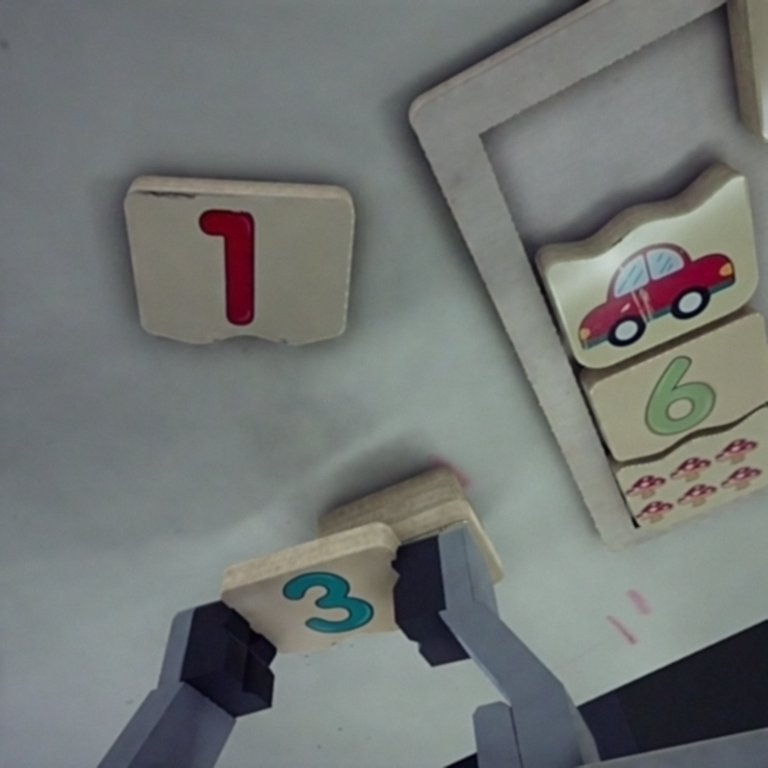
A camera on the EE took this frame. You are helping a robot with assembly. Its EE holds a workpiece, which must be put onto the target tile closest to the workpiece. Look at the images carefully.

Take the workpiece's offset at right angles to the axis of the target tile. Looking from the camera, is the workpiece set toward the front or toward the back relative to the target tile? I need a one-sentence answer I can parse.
It is set toward the front.
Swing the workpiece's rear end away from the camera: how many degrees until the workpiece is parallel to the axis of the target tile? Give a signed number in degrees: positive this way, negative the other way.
-0.9
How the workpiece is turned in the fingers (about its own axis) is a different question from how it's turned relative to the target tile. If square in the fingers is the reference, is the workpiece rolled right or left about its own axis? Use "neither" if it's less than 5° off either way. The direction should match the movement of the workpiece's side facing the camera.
neither
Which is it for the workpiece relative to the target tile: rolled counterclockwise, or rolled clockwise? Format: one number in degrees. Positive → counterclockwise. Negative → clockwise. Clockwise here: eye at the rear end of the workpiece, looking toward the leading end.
-1.9
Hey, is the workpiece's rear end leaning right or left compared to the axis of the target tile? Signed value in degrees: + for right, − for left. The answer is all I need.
-4.8
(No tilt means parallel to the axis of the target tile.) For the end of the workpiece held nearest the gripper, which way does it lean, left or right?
left
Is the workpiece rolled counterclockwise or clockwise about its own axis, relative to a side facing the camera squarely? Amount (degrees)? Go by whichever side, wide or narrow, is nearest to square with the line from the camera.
Counterclockwise, 26.2°
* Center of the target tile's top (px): (417,579)
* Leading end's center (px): (331,582)
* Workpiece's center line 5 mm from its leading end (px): (330,603)
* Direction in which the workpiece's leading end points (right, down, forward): [-0.04, -0.64, 0.77]
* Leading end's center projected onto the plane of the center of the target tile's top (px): (329,556)
